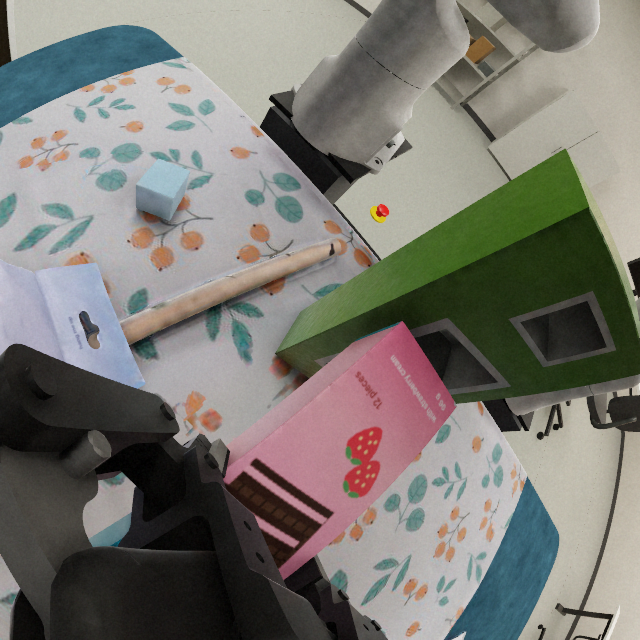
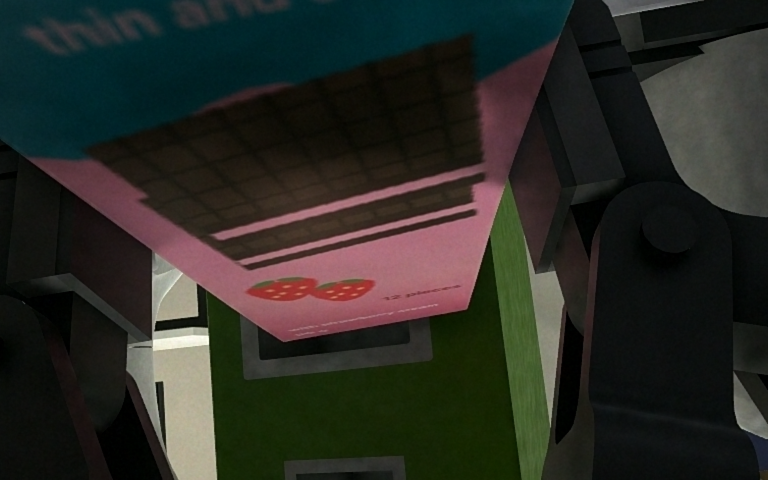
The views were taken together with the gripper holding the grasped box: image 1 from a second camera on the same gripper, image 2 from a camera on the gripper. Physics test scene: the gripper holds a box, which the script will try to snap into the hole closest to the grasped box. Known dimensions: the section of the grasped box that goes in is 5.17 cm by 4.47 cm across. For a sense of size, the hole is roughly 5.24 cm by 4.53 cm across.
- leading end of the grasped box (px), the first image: (405, 369)
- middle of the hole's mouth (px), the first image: (442, 364)
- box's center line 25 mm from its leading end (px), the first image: (374, 400)
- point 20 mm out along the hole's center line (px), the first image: (433, 395)
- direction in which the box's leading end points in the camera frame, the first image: [0.73, -0.52, 0.44]
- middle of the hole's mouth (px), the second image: (325, 279)
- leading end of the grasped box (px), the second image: (363, 248)
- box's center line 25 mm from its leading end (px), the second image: (355, 221)
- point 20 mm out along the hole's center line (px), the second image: (292, 274)
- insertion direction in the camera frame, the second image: [0.40, 0.11, 0.91]
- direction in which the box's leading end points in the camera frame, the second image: [0.05, 0.27, 0.96]
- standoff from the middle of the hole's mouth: 15.5 mm
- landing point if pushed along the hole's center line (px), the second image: (385, 253)
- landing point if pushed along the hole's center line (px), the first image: (413, 345)
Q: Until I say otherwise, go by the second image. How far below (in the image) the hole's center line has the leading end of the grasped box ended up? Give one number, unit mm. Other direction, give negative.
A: -10.8
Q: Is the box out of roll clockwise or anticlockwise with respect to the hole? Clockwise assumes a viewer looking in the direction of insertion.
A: anticlockwise
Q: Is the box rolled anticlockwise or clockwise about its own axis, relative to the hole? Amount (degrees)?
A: 5° anticlockwise
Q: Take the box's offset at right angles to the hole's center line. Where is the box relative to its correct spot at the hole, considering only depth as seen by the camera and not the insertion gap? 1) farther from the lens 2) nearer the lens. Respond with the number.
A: 2
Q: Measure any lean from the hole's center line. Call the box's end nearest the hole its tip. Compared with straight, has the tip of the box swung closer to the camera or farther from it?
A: farther
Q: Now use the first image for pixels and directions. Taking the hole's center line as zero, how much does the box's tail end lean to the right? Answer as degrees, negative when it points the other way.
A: -20
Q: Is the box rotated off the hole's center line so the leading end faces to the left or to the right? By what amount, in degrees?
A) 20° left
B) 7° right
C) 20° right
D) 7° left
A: C
